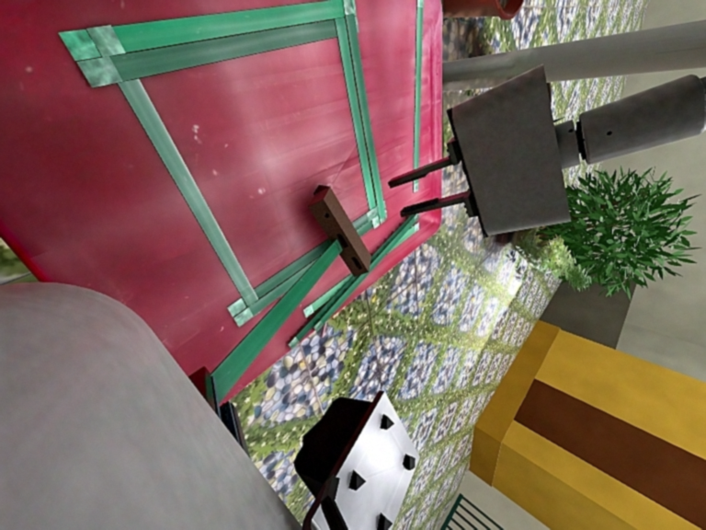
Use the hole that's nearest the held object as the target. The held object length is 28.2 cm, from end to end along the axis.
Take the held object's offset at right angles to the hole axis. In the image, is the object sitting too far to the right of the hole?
No
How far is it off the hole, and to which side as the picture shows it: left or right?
2.0 mm to the left
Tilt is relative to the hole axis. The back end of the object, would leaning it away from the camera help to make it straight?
Yes
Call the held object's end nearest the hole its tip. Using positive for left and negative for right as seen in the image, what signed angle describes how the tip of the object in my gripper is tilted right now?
-10°
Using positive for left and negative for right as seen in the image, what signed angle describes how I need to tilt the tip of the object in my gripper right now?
10°
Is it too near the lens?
No
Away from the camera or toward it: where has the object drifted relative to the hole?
Away from it
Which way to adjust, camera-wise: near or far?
Near.
